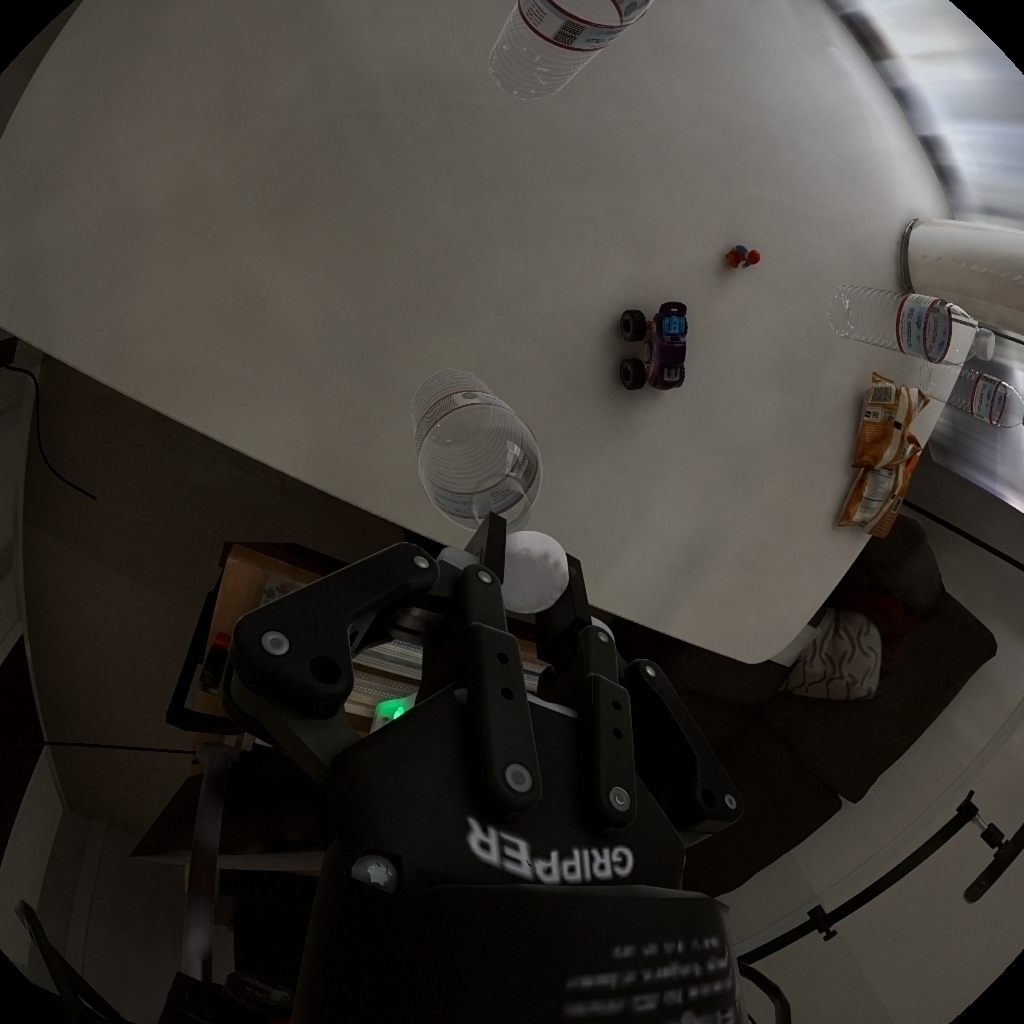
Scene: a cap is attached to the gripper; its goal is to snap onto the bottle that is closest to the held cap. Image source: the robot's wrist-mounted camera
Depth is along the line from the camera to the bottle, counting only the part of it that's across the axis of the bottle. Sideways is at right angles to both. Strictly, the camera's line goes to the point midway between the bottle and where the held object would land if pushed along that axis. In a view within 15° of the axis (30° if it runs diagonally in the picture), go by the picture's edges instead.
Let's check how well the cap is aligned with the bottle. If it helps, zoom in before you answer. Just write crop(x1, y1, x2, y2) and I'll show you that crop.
crop(420, 440, 580, 600)
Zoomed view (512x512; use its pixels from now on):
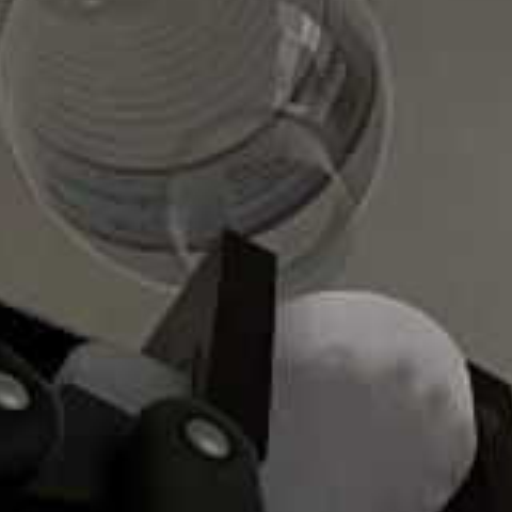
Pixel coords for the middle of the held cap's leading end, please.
x=342, y=399
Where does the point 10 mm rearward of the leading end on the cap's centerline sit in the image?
x=344, y=452
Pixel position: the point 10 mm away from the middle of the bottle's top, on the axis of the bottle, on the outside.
x=290, y=275
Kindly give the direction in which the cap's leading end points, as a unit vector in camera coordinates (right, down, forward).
[0.01, -0.46, 0.89]
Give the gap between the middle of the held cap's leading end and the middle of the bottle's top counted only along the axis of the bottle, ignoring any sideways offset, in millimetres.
32 mm
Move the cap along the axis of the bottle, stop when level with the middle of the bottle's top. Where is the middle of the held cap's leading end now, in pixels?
x=275, y=263
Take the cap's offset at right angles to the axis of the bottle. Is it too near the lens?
No
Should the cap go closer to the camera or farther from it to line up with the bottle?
Closer
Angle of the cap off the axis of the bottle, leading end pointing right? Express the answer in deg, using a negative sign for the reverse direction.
14
